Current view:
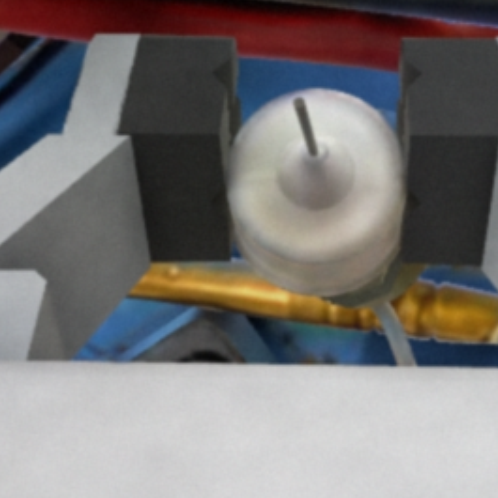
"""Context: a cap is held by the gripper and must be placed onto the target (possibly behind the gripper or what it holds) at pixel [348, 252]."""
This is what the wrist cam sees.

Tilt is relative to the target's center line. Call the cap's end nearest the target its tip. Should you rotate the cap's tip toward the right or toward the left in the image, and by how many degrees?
Toward the right, 5°
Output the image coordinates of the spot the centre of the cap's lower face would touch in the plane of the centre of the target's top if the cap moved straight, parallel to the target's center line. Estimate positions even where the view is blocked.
(331, 180)
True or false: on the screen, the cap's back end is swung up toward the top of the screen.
True
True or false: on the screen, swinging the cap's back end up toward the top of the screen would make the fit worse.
True
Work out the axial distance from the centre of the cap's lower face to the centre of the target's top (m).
0.0140
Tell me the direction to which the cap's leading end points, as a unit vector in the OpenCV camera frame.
[0.03, 0.35, 0.94]
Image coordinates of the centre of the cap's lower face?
(318, 204)
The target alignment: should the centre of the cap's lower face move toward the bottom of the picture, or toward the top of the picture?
Down
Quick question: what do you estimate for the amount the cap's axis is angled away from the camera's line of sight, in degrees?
14
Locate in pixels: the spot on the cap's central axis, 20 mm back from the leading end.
(314, 149)
